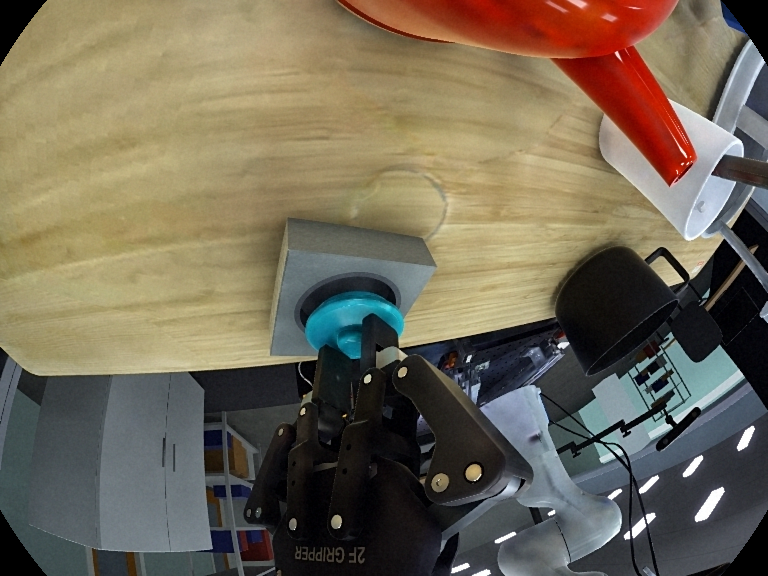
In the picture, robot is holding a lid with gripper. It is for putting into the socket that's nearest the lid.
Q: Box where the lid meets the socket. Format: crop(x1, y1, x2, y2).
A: crop(240, 190, 450, 400)
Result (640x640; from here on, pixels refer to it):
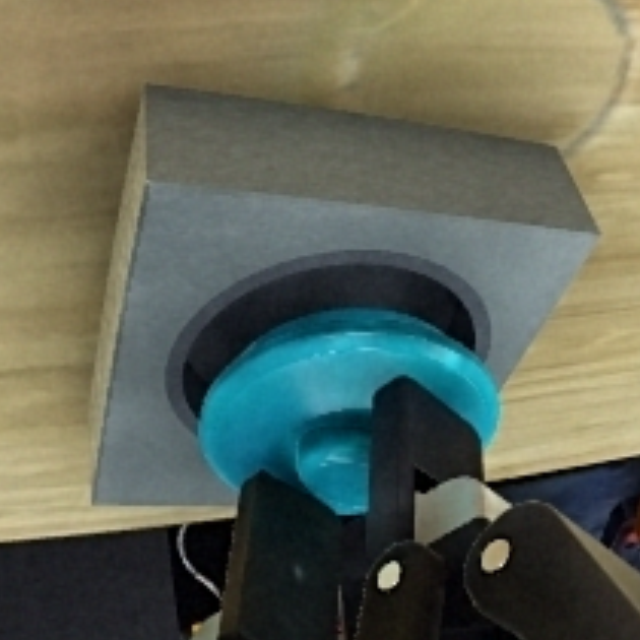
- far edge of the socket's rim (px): (349, 449)
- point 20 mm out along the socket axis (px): (350, 457)
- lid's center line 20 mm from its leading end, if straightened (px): (366, 480)
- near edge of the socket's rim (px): (307, 269)
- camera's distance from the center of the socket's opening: 17.9 cm
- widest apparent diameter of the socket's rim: 298 px
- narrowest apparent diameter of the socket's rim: 183 px
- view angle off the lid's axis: 51°
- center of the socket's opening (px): (330, 370)
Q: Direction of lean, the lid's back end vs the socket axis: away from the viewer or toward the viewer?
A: toward
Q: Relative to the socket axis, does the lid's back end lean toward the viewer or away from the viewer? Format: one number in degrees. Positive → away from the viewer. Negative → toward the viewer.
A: -3
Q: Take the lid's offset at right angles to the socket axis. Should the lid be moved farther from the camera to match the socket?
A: No
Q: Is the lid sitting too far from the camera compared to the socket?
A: Yes
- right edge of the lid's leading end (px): (468, 372)
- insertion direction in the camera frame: [-0.24, -0.73, 0.64]
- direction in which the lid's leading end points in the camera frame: [-0.16, -0.71, 0.69]
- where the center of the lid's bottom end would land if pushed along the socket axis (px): (342, 378)
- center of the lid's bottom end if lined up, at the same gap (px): (333, 384)
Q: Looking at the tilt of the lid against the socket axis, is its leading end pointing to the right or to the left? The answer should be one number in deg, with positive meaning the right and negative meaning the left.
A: 5
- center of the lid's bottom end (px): (345, 392)
